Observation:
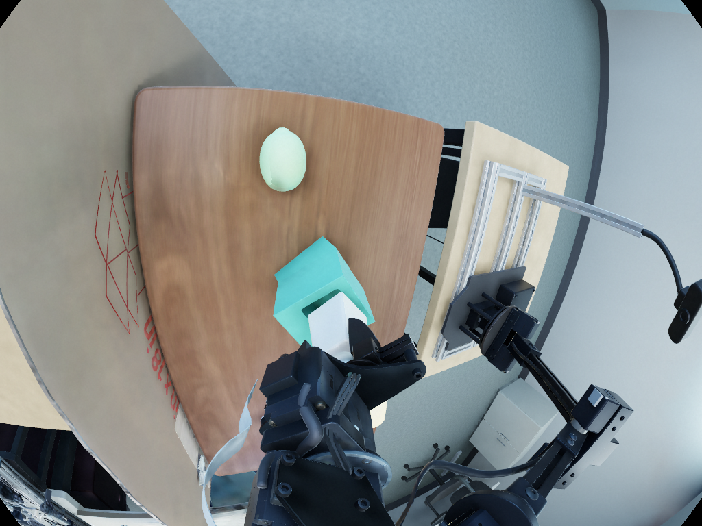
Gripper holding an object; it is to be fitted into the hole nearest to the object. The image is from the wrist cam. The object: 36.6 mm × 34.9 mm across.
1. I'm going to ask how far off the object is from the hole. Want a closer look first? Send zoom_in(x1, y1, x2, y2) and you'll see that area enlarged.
zoom_in(290, 280, 420, 410)
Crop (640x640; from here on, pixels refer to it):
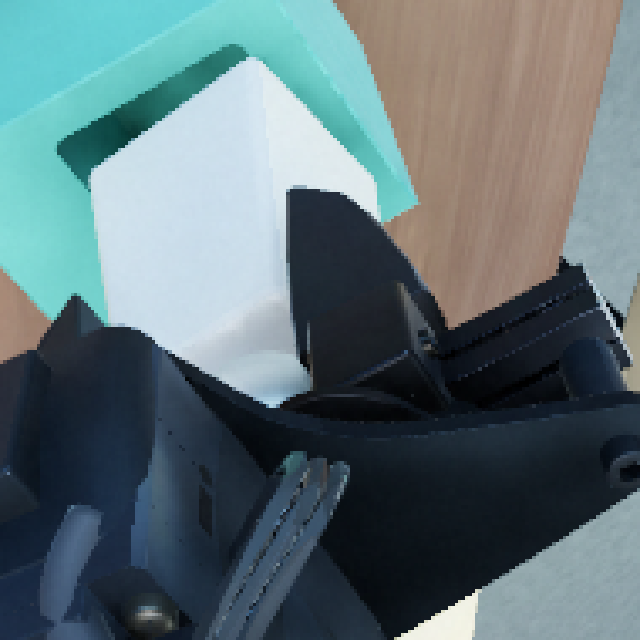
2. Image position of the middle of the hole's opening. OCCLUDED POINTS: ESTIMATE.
(198, 165)
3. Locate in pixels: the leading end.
(233, 177)
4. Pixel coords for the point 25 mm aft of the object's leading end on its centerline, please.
(243, 268)
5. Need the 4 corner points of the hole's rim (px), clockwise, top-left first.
(50, 145), (237, 38), (341, 182), (163, 278)
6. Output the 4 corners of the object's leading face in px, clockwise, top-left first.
(84, 172), (252, 49), (379, 181), (215, 292)
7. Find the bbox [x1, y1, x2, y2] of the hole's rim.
[50, 38, 341, 278]
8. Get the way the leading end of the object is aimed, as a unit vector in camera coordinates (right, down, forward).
[-0.10, -0.41, 0.91]
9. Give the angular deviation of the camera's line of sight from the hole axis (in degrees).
35
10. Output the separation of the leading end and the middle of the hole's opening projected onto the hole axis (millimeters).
6
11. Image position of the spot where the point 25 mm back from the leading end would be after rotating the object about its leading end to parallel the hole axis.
(249, 269)
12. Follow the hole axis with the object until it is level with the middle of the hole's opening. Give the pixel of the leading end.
(229, 157)
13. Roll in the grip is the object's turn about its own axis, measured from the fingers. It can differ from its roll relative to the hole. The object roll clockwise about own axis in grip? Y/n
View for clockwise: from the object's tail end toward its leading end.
no
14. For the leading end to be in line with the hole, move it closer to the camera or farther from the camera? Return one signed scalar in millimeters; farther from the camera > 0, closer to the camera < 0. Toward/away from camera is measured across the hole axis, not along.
1
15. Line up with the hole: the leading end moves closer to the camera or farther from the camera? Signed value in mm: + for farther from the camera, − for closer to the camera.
1
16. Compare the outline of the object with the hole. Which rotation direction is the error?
Counterclockwise
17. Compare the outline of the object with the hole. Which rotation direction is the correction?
Clockwise
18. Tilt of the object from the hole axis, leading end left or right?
right
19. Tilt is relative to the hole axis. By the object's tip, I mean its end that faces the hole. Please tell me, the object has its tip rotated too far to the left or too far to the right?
Too far to the right.
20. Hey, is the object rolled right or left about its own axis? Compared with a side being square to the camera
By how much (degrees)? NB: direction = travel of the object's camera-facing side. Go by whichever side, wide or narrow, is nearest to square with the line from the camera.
34° left
